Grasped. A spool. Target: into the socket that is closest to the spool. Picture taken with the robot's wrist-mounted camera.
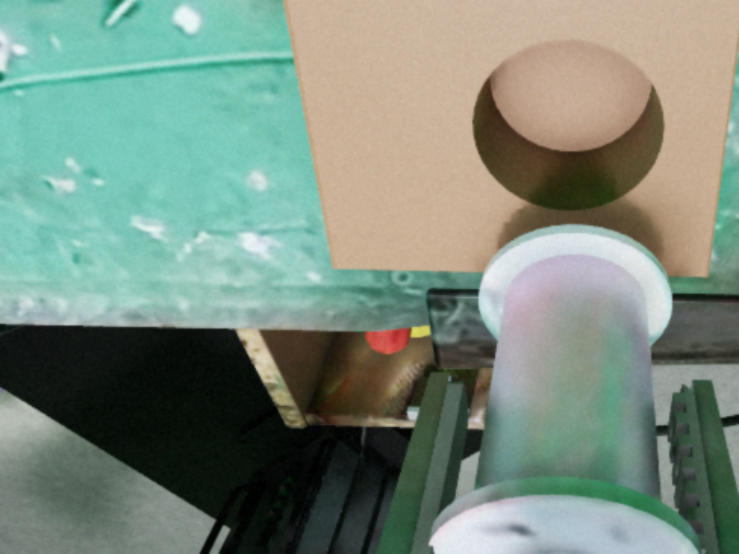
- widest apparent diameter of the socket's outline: 191 px
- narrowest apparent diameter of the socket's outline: 170 px
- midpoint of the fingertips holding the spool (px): (570, 401)
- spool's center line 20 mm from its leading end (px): (573, 375)
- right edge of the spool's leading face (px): (670, 301)
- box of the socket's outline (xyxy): [473, 39, 664, 210]
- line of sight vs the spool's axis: 47 deg
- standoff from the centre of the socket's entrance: 19 mm
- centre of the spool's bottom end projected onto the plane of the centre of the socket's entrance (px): (576, 243)

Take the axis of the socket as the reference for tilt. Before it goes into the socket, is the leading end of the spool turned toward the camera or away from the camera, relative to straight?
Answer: toward

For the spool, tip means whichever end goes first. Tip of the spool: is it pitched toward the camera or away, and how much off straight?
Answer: Toward, 5°

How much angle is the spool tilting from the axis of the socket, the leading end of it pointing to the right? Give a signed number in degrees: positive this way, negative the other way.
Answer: 0

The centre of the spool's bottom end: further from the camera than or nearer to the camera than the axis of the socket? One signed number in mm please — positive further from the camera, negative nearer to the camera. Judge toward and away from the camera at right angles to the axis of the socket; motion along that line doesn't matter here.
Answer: 31

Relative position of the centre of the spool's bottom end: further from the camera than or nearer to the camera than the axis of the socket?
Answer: further
